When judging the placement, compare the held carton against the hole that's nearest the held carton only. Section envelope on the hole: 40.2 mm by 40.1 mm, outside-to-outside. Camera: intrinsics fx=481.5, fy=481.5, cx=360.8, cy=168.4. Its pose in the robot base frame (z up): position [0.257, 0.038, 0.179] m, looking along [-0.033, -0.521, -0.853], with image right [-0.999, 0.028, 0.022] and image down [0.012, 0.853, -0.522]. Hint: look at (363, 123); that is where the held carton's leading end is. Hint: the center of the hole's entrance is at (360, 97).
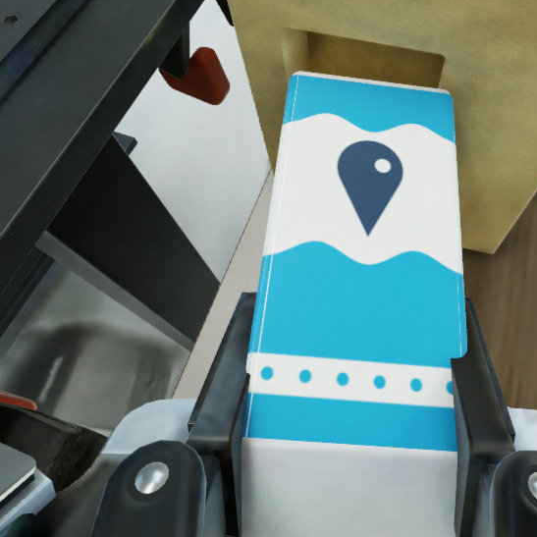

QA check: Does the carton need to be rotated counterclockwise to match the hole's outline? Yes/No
Yes

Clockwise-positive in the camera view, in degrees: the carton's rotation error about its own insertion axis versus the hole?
6°

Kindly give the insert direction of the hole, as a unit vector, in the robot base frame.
[-0.24, -0.97, 0.00]

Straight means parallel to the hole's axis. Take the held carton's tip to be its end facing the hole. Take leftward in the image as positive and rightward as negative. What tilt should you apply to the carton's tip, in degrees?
-10°

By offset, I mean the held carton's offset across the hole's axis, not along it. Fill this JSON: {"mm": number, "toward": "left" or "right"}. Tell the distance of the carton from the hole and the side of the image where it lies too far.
{"mm": 2.5, "toward": "right"}

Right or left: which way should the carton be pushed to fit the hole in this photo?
It should be pushed to the left.

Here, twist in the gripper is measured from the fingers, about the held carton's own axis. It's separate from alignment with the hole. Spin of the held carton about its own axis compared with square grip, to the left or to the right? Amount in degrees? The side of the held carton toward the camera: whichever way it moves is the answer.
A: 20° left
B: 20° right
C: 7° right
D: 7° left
C

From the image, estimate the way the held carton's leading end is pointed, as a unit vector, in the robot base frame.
[-0.07, -1.00, 0.02]

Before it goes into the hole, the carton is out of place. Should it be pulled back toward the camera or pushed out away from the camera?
Pulled back

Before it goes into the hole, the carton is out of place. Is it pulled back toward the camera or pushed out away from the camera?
Pushed out

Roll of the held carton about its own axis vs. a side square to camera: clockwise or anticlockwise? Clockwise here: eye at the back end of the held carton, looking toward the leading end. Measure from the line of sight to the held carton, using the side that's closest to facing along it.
clockwise

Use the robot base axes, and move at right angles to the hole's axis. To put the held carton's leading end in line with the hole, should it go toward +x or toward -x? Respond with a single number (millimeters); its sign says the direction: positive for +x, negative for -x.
1.6

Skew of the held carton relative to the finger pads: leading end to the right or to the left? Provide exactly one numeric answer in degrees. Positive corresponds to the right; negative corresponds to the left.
1
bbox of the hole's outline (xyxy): [278, 25, 449, 153]
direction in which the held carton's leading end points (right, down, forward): [0.05, -0.86, 0.50]
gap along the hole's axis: 3.6 mm
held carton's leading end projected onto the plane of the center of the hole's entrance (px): (365, 113)
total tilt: 10°
